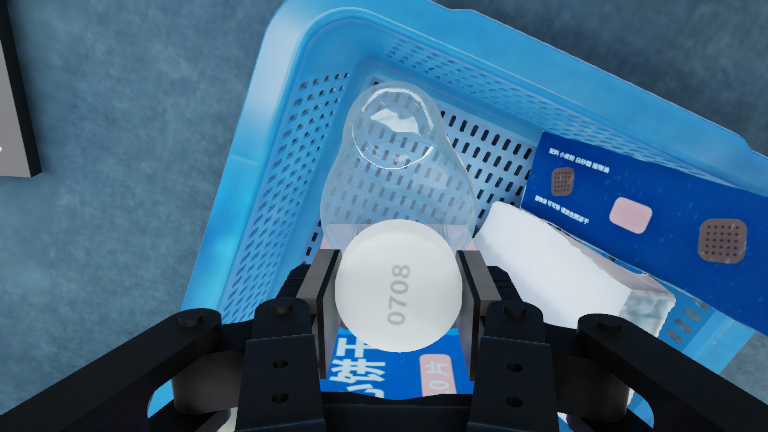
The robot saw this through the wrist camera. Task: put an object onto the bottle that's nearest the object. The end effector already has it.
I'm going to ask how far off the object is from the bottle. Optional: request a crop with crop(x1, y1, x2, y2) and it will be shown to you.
crop(310, 180, 510, 380)
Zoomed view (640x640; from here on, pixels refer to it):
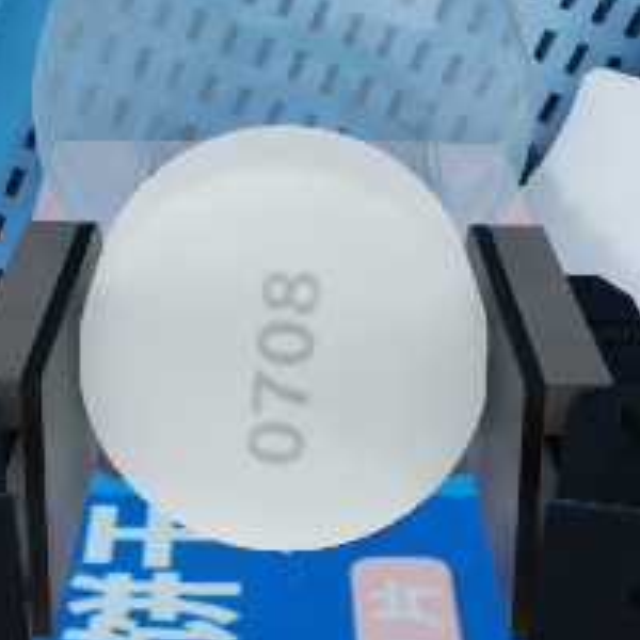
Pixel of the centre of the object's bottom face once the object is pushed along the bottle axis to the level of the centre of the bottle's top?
[282, 271]
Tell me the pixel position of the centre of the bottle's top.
[289, 248]
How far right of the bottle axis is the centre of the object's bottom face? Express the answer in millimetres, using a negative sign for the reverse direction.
-1
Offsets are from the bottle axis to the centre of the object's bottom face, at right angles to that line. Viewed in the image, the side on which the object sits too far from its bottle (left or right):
Left
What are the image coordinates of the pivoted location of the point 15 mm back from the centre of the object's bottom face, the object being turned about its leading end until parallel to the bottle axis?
[285, 389]
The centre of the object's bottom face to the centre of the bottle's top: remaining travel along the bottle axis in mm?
6 mm
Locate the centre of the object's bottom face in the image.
[283, 302]
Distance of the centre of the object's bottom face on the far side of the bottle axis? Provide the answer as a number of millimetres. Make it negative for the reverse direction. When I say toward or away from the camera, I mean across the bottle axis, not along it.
3
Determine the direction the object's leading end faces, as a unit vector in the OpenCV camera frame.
[0.03, -0.24, 0.97]
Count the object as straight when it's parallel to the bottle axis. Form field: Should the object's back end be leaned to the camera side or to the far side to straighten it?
The back end should be leaned 10° to the far side.
